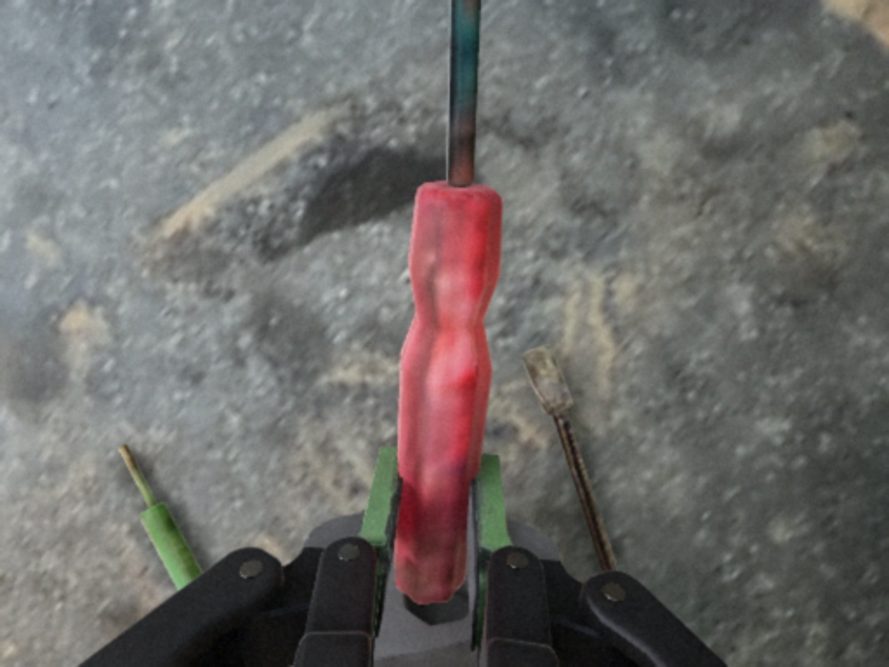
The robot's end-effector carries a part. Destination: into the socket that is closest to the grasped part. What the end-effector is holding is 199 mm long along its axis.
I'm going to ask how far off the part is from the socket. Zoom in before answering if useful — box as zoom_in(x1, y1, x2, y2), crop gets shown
zoom_in(250, 317, 600, 667)
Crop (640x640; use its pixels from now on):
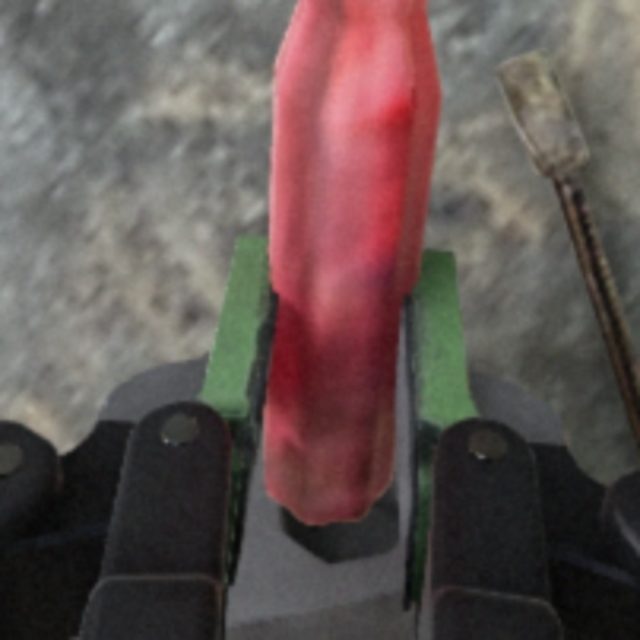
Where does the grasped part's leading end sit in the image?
[326, 472]
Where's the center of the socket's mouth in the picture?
[348, 488]
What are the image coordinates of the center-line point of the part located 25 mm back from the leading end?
[333, 370]
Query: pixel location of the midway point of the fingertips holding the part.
[339, 301]
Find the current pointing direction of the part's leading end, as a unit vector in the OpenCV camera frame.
[-0.06, 0.90, 0.44]
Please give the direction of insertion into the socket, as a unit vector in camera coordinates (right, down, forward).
[0.08, 0.87, 0.49]
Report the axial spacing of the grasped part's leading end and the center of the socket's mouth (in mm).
20
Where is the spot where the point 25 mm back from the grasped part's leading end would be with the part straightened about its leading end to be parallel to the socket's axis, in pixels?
[312, 377]
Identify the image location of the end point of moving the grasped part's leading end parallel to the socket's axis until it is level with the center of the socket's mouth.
[337, 539]
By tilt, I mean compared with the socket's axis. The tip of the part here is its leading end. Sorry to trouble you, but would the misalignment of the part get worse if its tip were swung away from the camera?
No
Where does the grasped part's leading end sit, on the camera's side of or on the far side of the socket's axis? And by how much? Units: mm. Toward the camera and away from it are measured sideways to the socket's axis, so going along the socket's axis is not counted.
10 mm to the camera's side
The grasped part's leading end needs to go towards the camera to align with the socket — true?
No
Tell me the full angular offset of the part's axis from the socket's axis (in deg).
8.5
